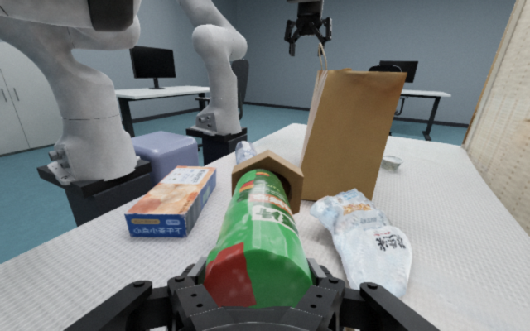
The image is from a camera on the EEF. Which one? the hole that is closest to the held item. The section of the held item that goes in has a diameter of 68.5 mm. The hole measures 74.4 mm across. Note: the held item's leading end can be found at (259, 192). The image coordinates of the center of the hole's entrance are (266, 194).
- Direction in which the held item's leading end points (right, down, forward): [-0.02, -0.20, 0.98]
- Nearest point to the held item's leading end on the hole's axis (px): (266, 196)
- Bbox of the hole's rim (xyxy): [241, 170, 291, 215]

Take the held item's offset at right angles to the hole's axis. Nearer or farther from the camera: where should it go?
farther

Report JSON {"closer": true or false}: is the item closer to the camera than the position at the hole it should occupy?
{"closer": true}

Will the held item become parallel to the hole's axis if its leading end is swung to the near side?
Yes

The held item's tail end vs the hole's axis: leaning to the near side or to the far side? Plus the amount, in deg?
Near side, 11°
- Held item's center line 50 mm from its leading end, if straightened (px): (258, 212)

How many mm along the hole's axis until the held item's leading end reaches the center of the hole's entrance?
Unclear from this far: probably 0 to 34 mm. A closer look would help.
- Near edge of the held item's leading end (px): (259, 168)
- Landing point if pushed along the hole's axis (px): (259, 189)

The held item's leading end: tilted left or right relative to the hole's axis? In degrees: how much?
Left, 1°

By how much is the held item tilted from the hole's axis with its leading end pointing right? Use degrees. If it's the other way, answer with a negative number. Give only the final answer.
-1
